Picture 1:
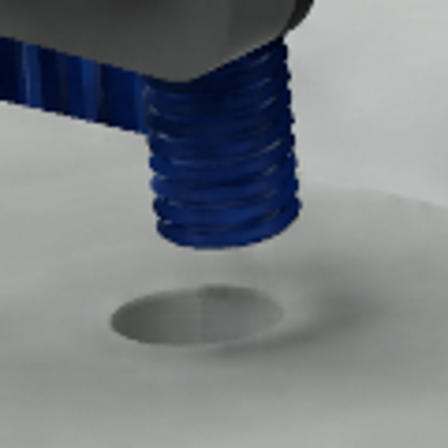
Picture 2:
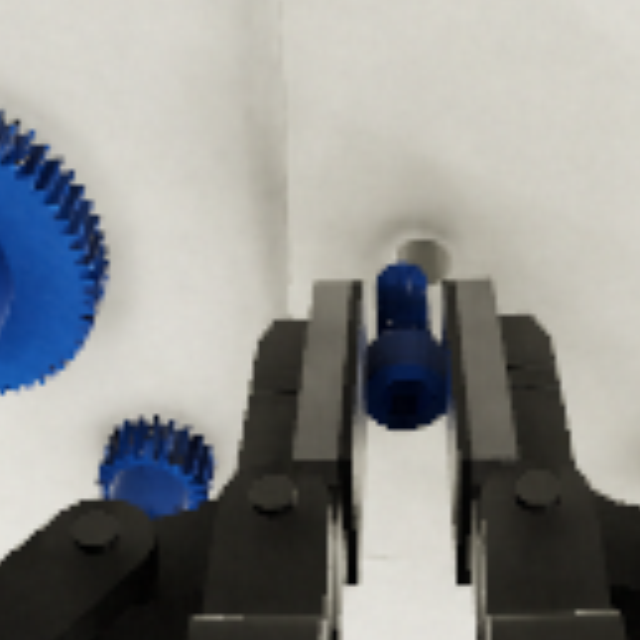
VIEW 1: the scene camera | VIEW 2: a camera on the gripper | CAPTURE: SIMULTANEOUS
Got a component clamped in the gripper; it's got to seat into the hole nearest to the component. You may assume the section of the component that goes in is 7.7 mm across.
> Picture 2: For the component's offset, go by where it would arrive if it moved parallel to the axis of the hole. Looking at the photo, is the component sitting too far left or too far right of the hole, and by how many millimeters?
Too far left, 2.9 mm

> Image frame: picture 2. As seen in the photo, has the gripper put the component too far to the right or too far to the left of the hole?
It has put it too far to the left.

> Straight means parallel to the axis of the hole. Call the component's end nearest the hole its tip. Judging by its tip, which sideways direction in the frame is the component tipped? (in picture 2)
Left

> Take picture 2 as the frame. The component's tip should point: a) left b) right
b

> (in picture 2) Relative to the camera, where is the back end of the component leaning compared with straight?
Toward the camera

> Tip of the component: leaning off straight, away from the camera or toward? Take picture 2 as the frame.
Away

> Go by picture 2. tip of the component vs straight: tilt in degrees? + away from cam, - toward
+3.9°
